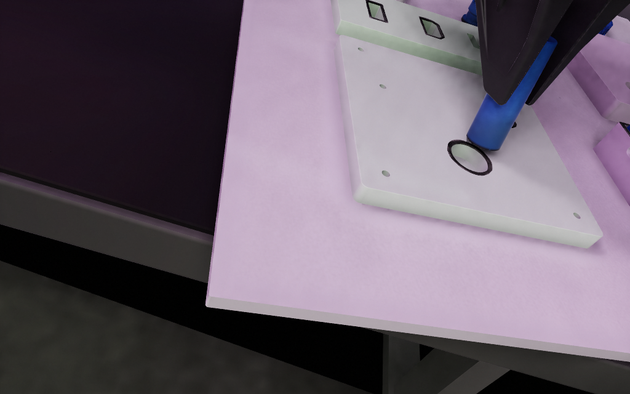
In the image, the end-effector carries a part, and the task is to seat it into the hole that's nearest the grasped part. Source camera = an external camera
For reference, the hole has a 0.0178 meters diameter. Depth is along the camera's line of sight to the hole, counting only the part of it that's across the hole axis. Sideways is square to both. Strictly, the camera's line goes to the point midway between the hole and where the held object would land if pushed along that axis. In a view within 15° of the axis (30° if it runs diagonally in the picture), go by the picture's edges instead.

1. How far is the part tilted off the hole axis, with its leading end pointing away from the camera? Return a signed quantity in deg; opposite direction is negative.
-6

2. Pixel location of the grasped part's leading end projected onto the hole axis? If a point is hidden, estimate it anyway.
(473, 153)

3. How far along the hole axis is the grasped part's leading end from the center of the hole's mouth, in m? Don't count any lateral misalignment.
0.0024 m

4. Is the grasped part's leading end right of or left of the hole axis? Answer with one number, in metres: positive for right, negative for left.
0.0004

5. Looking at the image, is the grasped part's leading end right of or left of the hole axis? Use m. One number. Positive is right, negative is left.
0.0004

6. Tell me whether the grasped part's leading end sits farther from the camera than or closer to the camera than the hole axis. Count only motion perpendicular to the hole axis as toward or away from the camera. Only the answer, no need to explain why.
Farther

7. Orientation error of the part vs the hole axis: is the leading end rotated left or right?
Right

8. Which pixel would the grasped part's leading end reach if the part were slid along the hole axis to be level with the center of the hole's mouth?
(479, 145)

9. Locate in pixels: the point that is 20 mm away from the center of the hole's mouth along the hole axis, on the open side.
(496, 122)

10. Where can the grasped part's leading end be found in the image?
(482, 142)

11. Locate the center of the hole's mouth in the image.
(470, 157)

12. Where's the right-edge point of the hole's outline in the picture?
(487, 169)

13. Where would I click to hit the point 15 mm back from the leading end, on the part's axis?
(497, 112)

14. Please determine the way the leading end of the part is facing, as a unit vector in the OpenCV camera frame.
[-0.24, 0.78, 0.57]
